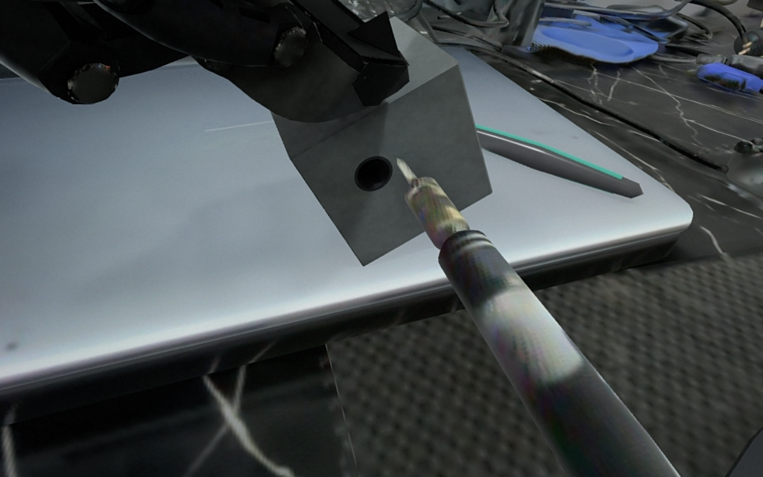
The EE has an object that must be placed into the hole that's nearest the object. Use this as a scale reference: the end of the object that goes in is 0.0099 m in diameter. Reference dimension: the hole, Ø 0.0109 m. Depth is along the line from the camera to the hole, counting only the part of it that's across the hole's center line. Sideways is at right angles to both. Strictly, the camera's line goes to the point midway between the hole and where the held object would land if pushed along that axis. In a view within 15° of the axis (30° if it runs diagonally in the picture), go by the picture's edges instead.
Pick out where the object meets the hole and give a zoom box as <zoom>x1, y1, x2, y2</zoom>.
<zoom>310, 80, 460, 230</zoom>
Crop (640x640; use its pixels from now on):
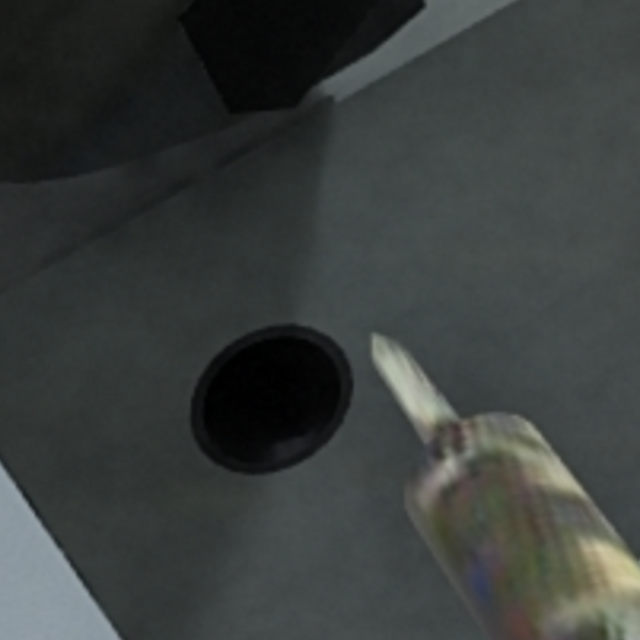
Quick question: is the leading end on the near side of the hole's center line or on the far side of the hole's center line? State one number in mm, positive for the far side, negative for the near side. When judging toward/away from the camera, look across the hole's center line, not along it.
-3
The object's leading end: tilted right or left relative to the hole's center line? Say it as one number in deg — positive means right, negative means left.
1.3
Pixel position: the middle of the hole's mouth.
x=272, y=401
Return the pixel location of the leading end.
x=371, y=331
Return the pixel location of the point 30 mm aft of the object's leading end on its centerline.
x=547, y=579
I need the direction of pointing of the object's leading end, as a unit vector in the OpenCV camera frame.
[-0.33, -0.63, 0.70]
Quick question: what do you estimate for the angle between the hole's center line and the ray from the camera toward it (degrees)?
37.3 degrees
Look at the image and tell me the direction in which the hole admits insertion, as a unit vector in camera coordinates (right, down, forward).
[-0.35, -0.61, 0.71]
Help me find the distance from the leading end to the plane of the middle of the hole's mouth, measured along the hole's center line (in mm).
4 mm
